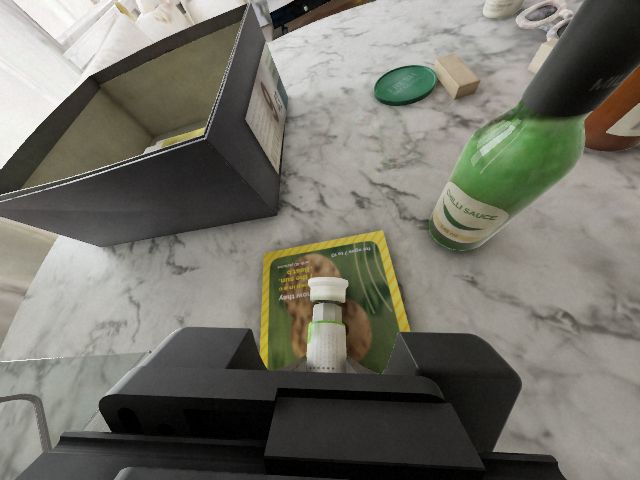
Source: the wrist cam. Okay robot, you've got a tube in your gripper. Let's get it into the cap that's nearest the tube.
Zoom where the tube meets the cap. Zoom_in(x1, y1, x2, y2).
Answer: zoom_in(270, 270, 380, 380)
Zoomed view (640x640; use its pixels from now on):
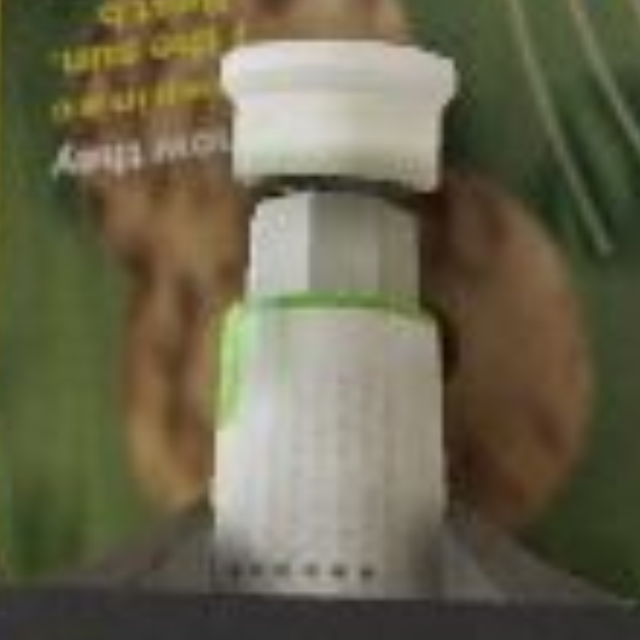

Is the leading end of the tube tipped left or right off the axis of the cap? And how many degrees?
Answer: Left, 1°

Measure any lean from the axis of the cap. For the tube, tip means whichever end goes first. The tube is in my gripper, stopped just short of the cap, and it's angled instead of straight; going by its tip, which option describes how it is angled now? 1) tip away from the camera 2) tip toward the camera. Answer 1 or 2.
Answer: 1
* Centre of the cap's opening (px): [335, 184]
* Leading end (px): [332, 220]
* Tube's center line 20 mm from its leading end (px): [330, 372]
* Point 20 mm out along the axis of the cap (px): [331, 339]
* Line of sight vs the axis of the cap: 85°
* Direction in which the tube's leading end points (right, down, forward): [0.04, -0.78, 0.62]
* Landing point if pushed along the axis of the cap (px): [333, 186]
